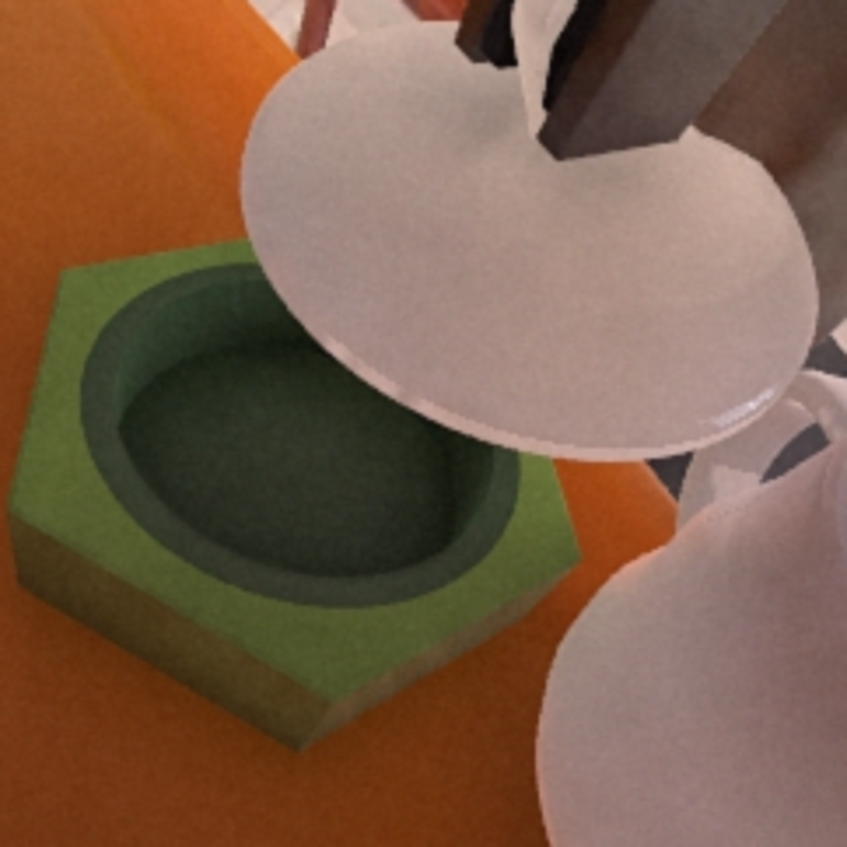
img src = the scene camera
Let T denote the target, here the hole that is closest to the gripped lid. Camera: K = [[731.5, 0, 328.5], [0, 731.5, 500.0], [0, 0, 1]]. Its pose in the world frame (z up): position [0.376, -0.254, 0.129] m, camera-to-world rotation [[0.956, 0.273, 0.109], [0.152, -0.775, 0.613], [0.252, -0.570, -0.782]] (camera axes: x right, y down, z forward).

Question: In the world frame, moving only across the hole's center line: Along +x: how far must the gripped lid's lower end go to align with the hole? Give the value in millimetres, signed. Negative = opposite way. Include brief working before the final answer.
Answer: Move right ≈ -19.0 mm, along [0.99, -0.17, 0.00]
Move farther from the camera ≈ 7.6 mm, along [0.17, 0.99, 0.00]
x: -19.0 × 0.99 + 7.6 × 0.17 = -17.5 mm
Answer: -17.5
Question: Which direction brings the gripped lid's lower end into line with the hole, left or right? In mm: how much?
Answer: 19.0 mm left
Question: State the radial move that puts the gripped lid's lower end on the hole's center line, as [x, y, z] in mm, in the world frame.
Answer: [-17.5, 10.7, 0.0]
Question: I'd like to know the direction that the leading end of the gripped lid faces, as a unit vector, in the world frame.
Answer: [0.07, 0.15, -0.99]
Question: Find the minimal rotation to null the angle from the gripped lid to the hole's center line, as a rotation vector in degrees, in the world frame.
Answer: [-8, 4, 0]
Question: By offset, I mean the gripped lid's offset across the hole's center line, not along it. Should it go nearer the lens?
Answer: No
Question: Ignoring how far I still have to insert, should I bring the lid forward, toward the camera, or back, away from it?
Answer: I should bring it back.
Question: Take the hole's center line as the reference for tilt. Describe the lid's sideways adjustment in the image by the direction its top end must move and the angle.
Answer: Right, 3°
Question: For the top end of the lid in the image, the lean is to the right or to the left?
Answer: left
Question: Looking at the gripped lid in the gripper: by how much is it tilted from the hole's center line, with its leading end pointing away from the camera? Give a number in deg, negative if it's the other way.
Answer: 9
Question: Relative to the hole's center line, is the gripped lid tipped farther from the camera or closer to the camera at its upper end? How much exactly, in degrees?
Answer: 9° closer
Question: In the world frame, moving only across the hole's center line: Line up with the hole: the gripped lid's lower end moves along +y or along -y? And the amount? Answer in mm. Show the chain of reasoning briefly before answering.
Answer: Move right ≈ -19.0 mm, along [0.99, -0.17, 0.00]
Move farther from the camera ≈ 7.6 mm, along [0.17, 0.99, 0.00]
y: -19.0 × -0.17 + 7.6 × 0.99 = 10.8 mm
Answer: 10.8 mm +y
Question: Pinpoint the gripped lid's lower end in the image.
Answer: (528, 219)
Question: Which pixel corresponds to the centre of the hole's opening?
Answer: (314, 407)
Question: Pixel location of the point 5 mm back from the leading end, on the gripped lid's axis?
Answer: (544, 187)
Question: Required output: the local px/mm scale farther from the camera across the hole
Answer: 3.6
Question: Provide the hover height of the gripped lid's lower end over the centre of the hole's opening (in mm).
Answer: 55.7
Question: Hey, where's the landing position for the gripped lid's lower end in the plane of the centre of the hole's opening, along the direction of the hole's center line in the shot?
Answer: (392, 473)
